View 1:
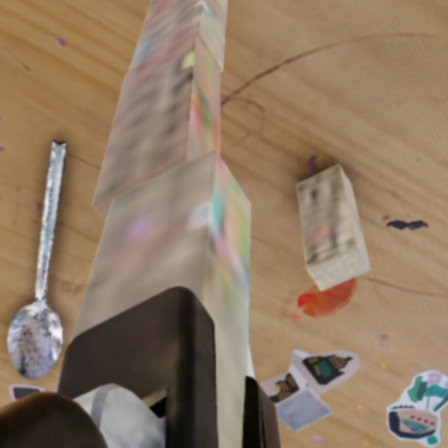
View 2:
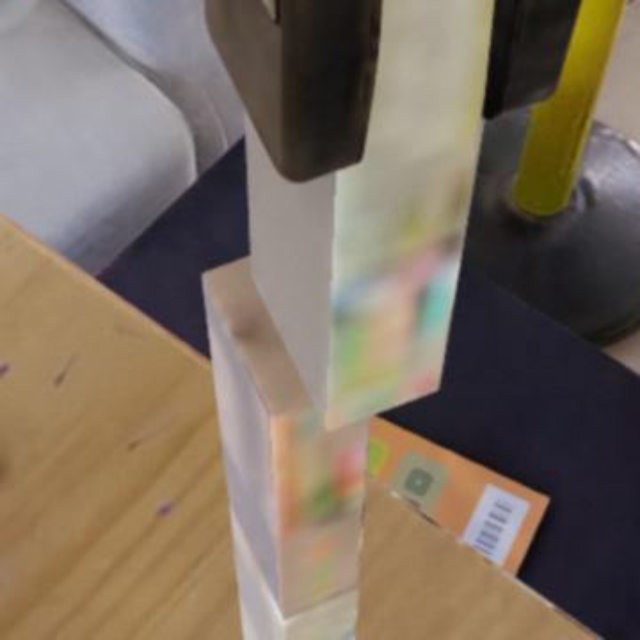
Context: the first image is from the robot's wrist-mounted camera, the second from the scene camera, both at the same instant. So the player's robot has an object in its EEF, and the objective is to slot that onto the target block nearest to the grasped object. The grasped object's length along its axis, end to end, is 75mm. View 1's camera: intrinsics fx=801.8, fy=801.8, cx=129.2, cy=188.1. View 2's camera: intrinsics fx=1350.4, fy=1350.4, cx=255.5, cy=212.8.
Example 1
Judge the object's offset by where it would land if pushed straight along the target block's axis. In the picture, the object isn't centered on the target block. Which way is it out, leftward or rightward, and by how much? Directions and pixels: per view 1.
Rightward, 5.3 mm
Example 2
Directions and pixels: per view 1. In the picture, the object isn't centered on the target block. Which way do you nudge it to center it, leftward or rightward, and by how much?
Leftward, 5.3 mm
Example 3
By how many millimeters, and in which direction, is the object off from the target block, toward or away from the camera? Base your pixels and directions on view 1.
8.8 mm toward the camera
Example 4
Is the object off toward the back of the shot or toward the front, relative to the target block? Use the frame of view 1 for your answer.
Toward the front
